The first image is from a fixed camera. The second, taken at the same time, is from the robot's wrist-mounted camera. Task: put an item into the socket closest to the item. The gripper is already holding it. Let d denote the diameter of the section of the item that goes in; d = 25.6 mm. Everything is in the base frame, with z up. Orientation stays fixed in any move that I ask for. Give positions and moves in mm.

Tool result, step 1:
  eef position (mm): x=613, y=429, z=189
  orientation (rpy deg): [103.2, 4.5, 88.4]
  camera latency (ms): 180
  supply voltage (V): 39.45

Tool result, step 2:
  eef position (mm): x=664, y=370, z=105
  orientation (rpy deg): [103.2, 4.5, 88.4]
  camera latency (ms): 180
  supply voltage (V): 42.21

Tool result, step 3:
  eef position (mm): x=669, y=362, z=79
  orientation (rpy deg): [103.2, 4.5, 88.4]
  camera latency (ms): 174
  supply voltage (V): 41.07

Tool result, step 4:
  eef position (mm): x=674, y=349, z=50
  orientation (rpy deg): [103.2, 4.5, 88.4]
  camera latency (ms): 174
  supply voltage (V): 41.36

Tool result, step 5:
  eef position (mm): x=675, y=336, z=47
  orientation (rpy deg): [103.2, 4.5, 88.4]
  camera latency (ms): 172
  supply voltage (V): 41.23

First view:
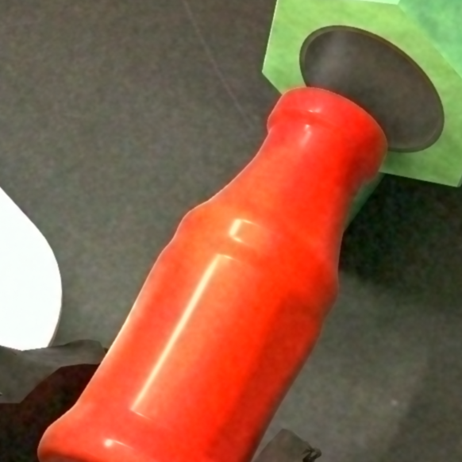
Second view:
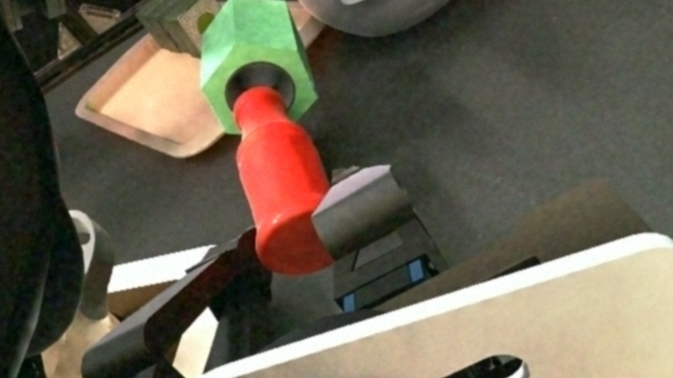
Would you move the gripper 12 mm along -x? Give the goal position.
x=663, y=336, z=47
